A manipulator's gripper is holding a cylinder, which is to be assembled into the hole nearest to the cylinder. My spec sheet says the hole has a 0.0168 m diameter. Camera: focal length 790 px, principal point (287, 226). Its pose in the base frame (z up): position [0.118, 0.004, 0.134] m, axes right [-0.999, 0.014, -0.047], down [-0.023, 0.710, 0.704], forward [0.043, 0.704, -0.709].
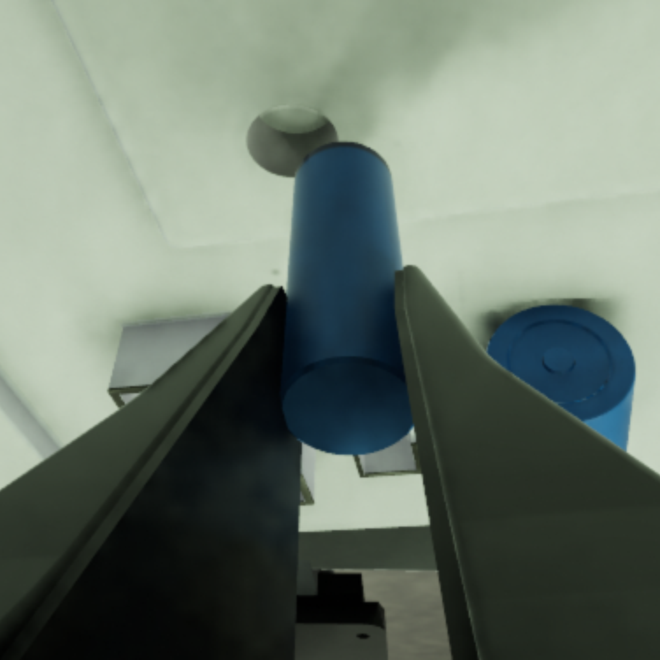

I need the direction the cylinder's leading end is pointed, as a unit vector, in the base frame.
[0.00, 0.18, -0.98]
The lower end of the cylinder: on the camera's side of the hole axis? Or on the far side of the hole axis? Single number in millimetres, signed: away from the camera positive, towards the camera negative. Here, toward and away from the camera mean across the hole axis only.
-4.8
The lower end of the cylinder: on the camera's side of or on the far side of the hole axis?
camera's side
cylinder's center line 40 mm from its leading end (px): (345, 351)
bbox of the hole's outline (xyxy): [246, 106, 338, 177]
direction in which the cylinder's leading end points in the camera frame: [0.05, -0.56, 0.82]
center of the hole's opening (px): (292, 143)
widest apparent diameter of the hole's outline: 91 px
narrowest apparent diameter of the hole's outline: 70 px
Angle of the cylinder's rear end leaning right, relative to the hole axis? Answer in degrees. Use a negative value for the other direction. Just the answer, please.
0
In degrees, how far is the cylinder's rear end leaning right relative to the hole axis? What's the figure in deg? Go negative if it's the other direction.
0
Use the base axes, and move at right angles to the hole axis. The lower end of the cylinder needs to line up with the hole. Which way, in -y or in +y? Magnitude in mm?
+y, 4.7 mm
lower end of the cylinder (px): (343, 183)
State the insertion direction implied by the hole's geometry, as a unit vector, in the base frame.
[0.00, 0.00, -1.00]
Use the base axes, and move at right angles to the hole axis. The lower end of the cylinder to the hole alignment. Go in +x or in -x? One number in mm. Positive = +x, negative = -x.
9.1
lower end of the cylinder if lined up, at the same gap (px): (288, 202)
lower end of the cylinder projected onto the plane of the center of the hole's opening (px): (342, 123)
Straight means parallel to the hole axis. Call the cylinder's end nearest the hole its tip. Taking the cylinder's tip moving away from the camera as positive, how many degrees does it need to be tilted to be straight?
-10°
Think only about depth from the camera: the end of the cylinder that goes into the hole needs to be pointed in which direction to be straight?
Toward the camera
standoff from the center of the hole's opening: 16.0 mm
